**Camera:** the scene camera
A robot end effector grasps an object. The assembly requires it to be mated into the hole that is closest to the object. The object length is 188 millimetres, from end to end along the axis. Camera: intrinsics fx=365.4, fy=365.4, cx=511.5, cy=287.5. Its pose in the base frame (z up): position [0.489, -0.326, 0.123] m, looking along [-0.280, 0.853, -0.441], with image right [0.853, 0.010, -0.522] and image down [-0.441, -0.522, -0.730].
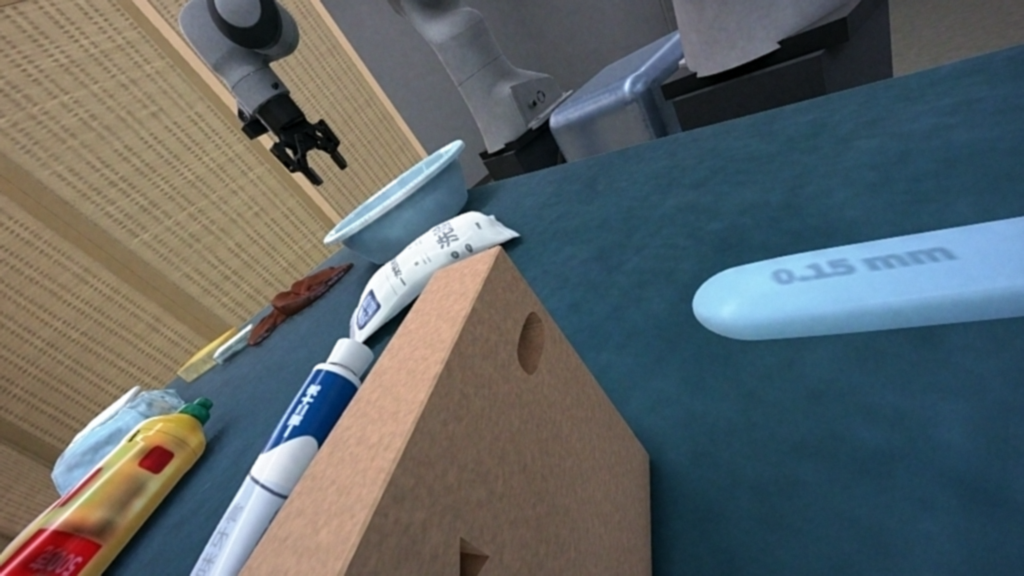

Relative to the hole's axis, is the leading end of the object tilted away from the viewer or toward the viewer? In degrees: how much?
7.1 degrees toward
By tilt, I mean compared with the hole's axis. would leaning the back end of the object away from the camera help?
no
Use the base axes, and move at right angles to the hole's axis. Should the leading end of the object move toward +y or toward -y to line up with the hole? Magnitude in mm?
0.3 mm +y
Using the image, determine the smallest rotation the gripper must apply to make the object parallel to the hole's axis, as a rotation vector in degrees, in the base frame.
[-3, -9, -1]
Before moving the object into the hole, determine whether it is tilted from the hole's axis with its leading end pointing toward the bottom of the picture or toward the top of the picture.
Up
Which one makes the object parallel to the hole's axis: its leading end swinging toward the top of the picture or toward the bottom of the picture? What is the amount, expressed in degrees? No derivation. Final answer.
6.6 degrees down
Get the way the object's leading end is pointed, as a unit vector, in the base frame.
[-0.95, 0.28, 0.17]
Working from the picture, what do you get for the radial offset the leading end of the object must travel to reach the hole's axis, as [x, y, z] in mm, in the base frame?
[0.1, 0.3, 0.3]
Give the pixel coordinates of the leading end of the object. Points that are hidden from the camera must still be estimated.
(692,308)
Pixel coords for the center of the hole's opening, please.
(532,341)
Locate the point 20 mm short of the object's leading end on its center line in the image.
(838,292)
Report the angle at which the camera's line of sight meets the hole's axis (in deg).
59.4
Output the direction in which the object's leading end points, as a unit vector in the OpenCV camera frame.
[-0.89, 0.15, 0.43]
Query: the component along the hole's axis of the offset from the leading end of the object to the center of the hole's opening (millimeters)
33.4
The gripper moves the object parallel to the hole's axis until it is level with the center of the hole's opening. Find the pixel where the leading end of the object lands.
(532,344)
